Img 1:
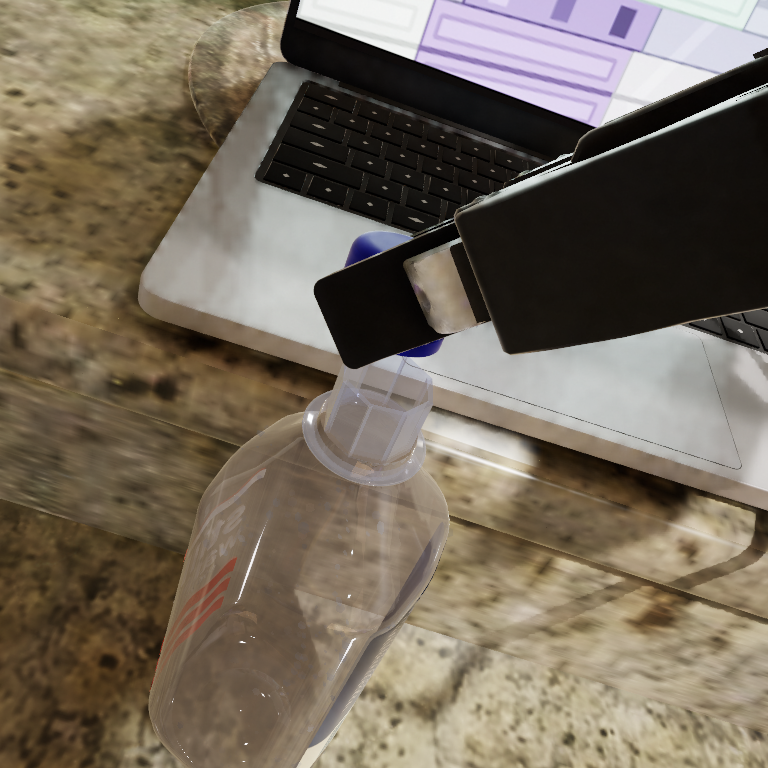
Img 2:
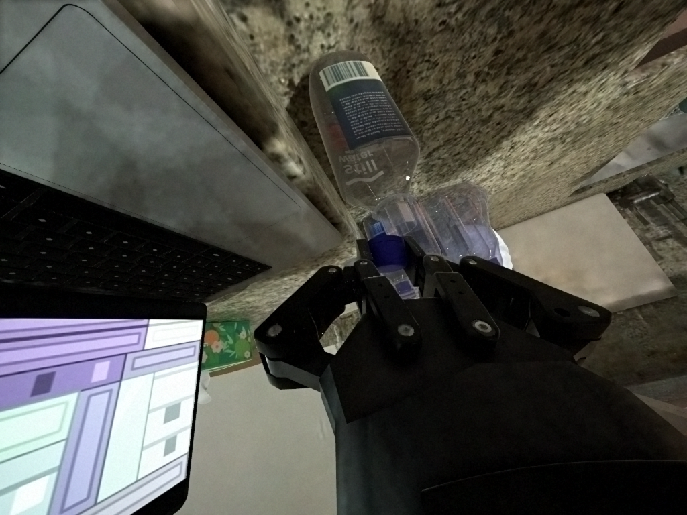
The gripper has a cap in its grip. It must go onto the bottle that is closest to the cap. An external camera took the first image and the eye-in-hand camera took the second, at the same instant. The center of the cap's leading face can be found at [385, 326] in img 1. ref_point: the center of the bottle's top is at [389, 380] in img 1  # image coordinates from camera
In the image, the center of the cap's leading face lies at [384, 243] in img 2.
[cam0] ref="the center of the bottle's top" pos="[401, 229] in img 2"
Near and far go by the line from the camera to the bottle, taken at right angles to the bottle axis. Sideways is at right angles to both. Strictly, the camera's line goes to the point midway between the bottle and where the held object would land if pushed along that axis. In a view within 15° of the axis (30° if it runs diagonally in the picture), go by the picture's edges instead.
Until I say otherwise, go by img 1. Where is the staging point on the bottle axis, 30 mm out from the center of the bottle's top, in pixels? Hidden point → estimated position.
[432, 280]
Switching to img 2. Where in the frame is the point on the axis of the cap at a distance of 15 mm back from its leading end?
[386, 261]
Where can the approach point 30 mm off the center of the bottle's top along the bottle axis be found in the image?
[418, 266]
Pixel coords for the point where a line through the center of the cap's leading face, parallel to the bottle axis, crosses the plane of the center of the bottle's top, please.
[382, 239]
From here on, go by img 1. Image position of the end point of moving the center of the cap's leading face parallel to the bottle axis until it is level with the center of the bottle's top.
[381, 336]
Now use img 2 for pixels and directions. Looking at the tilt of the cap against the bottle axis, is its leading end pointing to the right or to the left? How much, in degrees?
13 degrees right
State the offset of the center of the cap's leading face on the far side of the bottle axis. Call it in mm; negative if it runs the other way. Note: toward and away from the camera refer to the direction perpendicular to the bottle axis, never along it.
3.5
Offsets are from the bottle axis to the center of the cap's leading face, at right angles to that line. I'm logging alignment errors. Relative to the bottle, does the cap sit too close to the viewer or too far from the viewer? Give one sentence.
It sits too far from the viewer.
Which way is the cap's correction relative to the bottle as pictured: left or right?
Right
